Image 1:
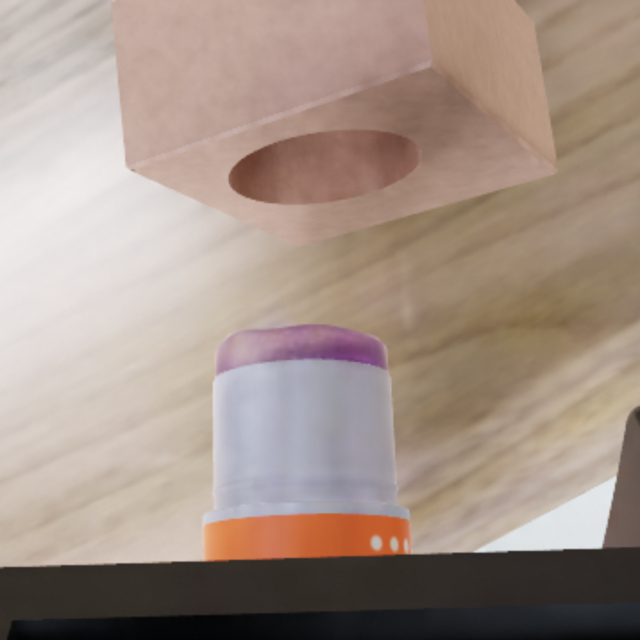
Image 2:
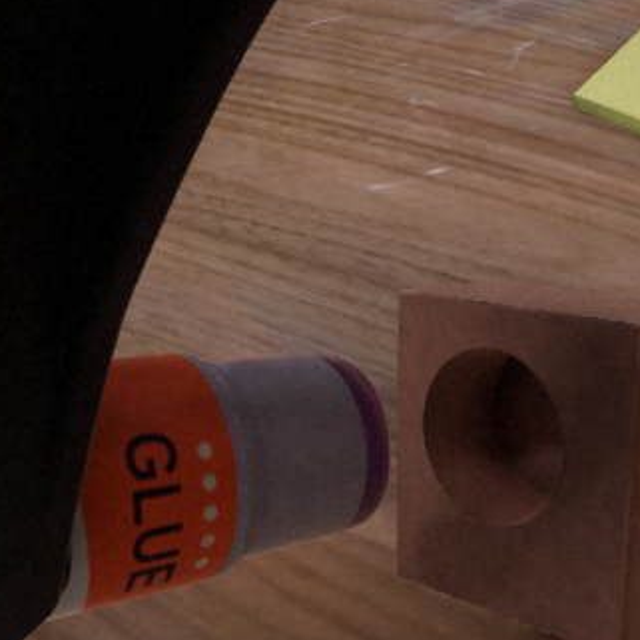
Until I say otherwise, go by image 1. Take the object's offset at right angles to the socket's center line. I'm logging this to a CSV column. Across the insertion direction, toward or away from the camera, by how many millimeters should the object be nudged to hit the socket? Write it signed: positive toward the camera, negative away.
-1

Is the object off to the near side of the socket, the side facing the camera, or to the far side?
near

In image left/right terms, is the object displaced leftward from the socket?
Yes

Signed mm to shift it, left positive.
-6 mm

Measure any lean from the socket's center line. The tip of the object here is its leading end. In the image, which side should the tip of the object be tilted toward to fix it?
Left
